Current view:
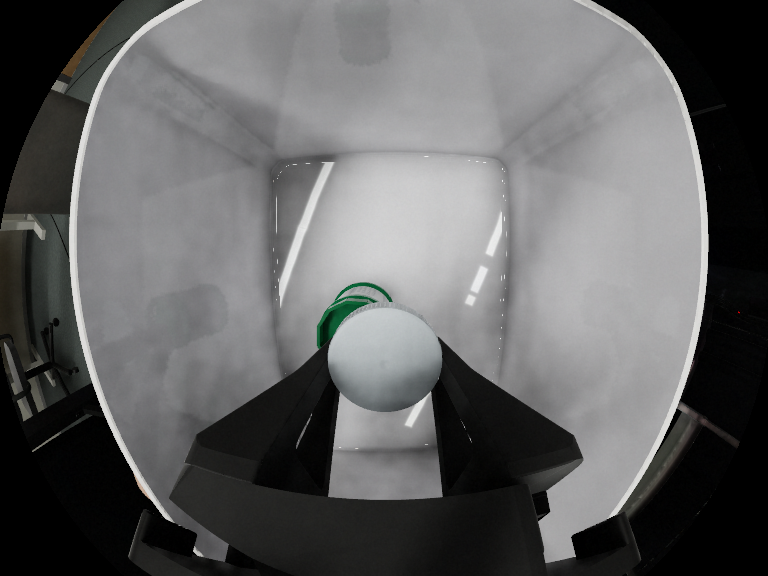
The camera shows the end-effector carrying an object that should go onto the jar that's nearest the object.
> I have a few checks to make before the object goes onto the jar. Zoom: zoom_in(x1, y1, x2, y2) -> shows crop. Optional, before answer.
zoom_in(240, 220, 510, 490)
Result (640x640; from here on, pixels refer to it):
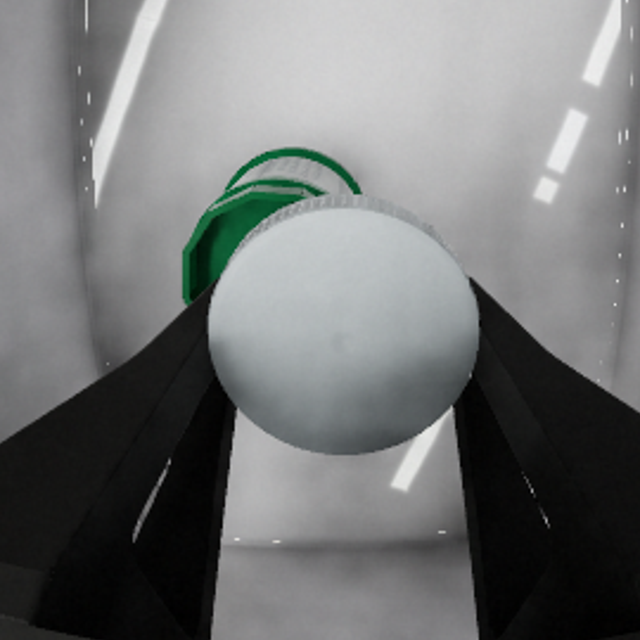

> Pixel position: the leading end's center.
(344, 319)

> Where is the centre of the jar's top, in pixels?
(271, 283)

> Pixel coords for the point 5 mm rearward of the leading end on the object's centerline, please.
(343, 331)

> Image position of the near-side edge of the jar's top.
(286, 191)

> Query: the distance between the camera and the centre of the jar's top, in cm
11.8 cm

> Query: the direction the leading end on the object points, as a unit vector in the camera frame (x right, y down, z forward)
[0.01, -0.12, 0.99]

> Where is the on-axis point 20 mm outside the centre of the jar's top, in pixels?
(257, 325)

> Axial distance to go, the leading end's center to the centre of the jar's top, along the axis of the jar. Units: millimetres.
16.6 mm

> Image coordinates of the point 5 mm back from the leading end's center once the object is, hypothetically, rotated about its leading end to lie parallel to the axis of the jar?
(343, 332)

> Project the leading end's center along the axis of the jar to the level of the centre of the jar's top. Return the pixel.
(344, 285)

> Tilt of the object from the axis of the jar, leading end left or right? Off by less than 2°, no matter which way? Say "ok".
ok

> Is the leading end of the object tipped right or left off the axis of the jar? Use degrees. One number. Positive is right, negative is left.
0

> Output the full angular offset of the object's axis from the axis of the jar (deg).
1
